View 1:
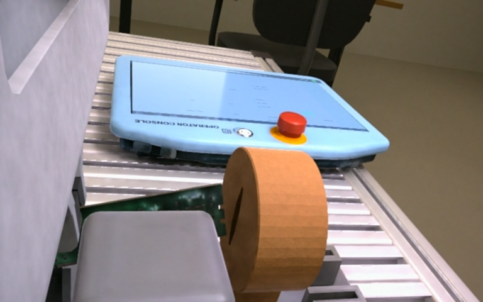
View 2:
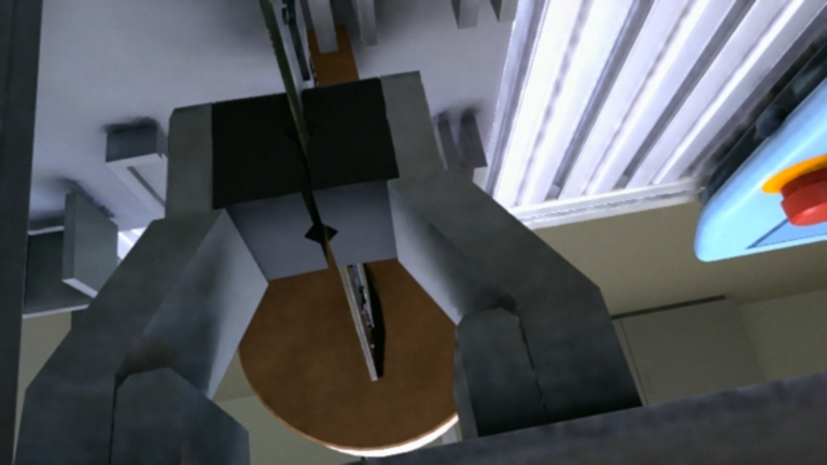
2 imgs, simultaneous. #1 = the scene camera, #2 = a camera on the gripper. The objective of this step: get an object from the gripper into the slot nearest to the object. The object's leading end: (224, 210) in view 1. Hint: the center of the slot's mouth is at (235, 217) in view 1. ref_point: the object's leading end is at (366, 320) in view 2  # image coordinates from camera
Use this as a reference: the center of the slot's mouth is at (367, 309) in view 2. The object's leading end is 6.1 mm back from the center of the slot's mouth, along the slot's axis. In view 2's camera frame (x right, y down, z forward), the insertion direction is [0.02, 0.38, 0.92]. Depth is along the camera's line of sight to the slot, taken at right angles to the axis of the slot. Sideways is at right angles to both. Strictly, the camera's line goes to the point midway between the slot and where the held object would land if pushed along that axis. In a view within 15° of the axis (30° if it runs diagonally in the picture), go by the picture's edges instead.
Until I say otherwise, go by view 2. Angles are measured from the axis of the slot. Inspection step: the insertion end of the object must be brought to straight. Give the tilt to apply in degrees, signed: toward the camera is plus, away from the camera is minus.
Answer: -14°

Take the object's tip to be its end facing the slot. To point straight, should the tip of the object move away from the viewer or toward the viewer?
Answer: away

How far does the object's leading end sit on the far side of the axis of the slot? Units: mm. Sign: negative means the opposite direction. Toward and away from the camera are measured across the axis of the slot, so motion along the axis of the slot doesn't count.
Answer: -4.1

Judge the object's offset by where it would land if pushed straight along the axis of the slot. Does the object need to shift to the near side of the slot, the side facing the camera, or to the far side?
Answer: far
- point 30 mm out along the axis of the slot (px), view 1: (167, 216)
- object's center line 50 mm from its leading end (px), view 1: (106, 231)
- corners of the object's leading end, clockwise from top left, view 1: (221, 182), (221, 183), (226, 235), (226, 233)
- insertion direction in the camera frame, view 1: [0.96, 0.06, 0.28]
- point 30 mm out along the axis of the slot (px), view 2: (354, 268)
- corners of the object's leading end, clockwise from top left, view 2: (357, 268), (361, 267), (377, 379), (372, 380)
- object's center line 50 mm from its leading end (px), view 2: (325, 171)
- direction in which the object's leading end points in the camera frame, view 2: [0.07, 0.60, 0.80]
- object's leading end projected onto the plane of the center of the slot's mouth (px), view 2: (368, 327)
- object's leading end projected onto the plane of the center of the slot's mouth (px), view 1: (237, 210)

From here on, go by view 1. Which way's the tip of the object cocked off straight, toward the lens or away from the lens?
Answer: Toward
